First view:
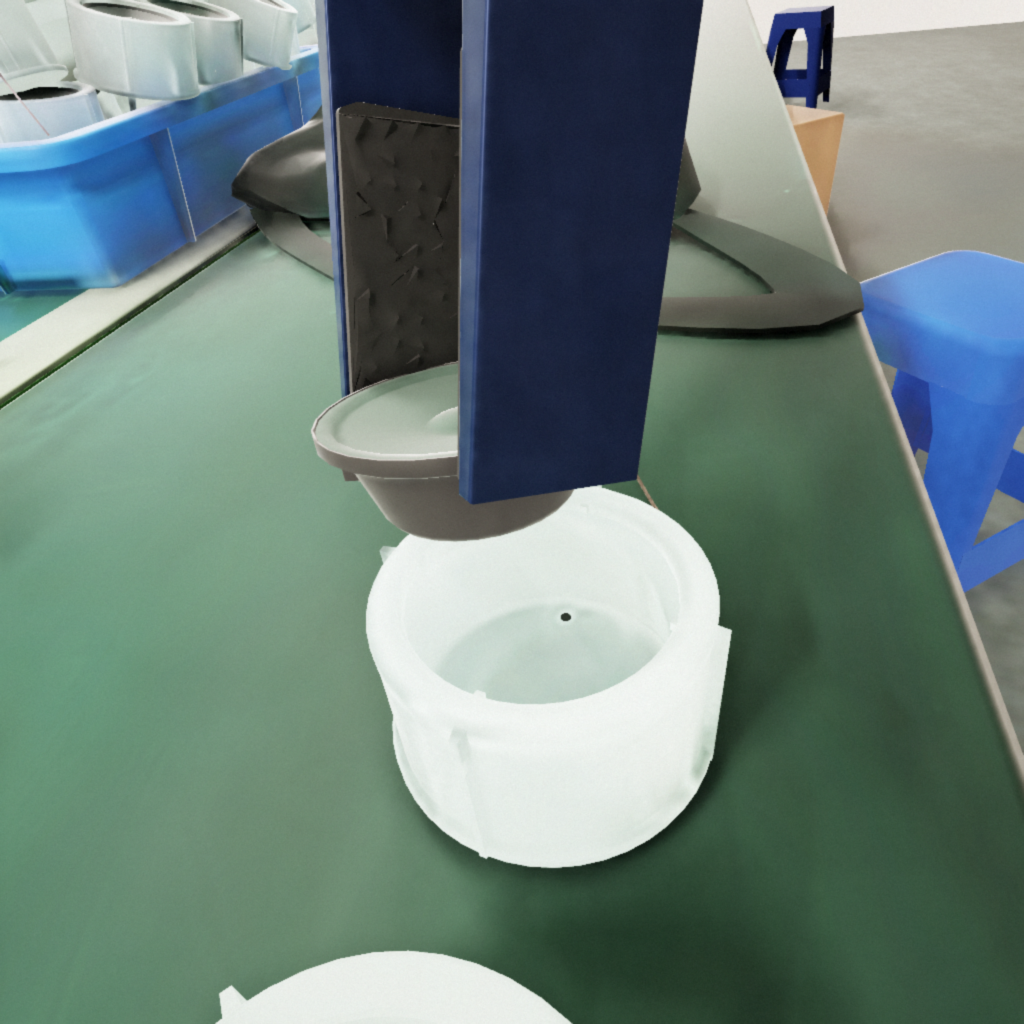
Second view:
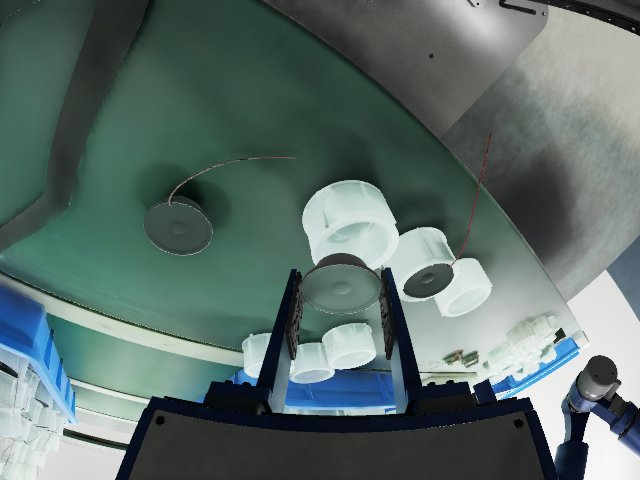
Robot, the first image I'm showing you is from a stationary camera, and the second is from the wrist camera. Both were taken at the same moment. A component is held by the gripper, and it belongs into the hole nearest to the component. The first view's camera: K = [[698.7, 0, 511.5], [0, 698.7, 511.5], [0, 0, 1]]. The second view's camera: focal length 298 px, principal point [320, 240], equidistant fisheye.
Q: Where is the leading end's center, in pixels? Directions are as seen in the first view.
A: [482, 501]

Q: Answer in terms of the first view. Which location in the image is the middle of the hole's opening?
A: [538, 585]

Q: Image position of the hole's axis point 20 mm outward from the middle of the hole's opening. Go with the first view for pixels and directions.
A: [529, 498]

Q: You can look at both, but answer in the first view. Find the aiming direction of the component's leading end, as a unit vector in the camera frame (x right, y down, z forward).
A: [0.14, 0.88, 0.45]

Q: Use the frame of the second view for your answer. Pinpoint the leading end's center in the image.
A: [341, 268]

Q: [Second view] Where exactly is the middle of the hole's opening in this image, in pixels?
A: [356, 249]

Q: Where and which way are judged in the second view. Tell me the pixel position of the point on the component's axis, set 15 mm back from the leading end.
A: [341, 286]

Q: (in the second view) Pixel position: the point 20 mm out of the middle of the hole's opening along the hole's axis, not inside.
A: [364, 271]

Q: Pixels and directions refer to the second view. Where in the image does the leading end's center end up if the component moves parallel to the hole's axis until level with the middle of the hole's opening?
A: [337, 255]

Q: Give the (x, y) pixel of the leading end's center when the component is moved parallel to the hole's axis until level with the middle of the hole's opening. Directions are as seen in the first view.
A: [490, 550]

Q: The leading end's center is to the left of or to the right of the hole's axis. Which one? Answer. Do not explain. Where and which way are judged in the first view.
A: Left

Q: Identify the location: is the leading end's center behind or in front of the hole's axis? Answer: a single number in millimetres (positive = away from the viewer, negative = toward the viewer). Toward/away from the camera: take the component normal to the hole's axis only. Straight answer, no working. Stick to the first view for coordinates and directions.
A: 11.2

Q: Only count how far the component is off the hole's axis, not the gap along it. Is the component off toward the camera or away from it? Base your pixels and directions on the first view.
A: away

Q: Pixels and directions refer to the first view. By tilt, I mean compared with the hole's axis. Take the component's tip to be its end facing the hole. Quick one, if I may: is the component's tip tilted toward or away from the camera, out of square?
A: Toward

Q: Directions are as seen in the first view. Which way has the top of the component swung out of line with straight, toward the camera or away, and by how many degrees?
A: Away from the camera, 12°
